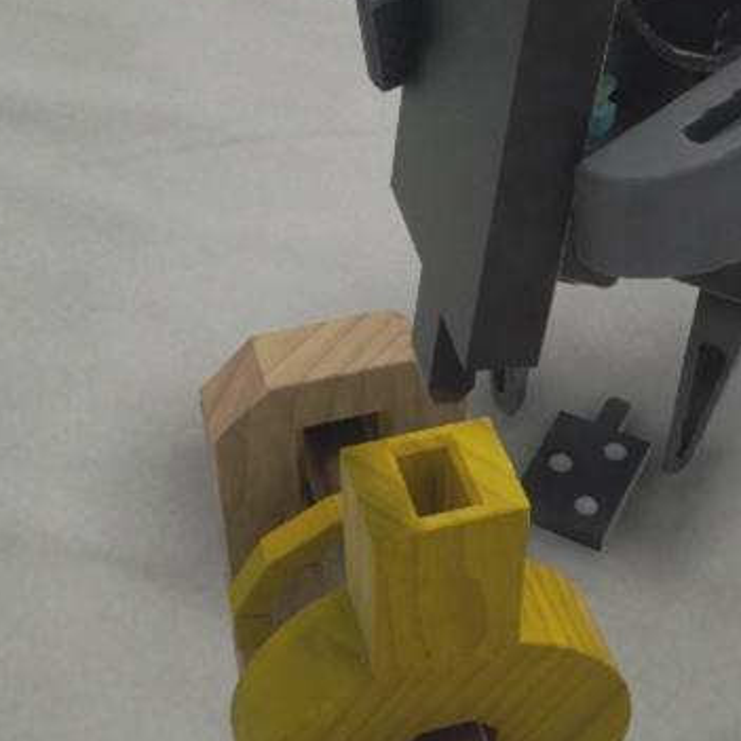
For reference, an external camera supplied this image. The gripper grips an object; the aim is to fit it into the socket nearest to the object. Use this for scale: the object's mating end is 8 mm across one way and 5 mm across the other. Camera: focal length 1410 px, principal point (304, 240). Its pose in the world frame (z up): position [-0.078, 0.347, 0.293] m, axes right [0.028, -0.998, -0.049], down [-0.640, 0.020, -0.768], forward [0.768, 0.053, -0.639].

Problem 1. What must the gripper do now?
Tilt the object's rear end 6° to the left and 4° toward the viewer, pivoting on its lower end. Twist it 4° anticlockwise, as seen from its rear end. Shift the object 0.5 mm to the left and 1.5 mm away from the viewer. Then push it straight in.
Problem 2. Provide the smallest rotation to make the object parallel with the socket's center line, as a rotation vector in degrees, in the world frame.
[-6, -4, 0]
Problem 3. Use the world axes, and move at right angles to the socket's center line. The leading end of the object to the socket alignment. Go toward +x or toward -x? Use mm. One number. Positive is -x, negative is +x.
-1.5
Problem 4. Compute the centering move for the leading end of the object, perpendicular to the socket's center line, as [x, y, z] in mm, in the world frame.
[1.5, 0.4, 0.0]
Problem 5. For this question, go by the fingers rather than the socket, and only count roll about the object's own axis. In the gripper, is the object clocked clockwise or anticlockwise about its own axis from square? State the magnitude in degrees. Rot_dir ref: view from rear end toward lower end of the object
Clockwise, 21°
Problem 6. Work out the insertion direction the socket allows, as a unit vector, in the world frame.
[0.00, 0.00, -1.00]
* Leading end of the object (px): (439, 385)
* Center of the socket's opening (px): (432, 475)
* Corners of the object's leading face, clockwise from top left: (412, 364), (449, 362), (466, 407), (428, 409)
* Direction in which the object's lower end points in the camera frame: [-0.07, 0.81, 0.58]
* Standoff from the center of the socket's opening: 15.8 mm
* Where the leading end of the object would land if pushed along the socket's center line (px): (437, 485)
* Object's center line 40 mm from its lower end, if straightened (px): (445, 57)
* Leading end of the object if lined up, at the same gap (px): (434, 375)
